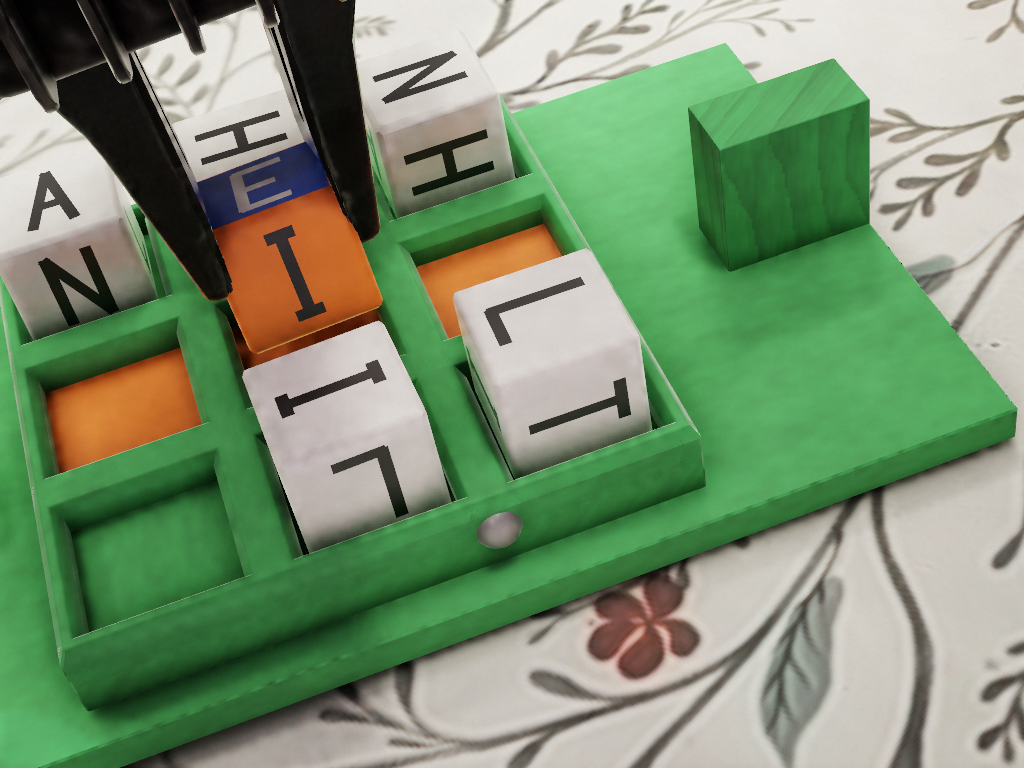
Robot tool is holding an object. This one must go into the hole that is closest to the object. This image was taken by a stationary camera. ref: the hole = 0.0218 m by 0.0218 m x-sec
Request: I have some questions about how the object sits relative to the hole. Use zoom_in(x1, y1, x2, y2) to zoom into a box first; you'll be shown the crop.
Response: zoom_in(150, 100, 480, 430)
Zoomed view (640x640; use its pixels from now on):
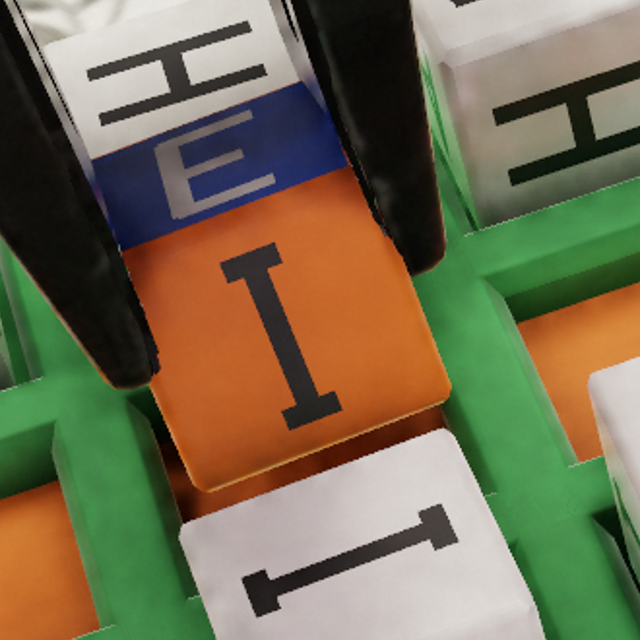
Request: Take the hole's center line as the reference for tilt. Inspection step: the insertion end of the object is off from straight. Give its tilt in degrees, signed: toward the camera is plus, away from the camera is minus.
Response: 13.8°
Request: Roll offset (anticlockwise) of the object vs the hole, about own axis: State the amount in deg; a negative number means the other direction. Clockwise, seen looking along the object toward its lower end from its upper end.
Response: -1.2
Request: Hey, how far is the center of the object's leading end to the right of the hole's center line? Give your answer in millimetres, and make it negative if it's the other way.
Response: 1.5
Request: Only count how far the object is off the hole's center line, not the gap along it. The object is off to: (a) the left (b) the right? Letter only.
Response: b
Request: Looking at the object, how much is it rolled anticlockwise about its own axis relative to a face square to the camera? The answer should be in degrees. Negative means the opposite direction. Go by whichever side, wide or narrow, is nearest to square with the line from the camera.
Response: -2.0
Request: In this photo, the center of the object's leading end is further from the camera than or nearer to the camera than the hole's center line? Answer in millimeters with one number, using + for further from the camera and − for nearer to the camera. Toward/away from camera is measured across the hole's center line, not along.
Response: 0.3
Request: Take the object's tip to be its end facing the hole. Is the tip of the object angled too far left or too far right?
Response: Too far right
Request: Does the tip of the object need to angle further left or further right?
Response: Further left
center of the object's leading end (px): (310, 393)
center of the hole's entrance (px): (305, 442)
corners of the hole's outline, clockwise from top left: (127, 397), (412, 300), (492, 489), (189, 595)
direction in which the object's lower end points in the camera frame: [0.28, 0.80, 0.53]
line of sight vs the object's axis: 63.0 degrees
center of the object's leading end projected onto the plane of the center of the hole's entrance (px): (323, 433)
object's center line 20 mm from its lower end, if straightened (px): (242, 189)
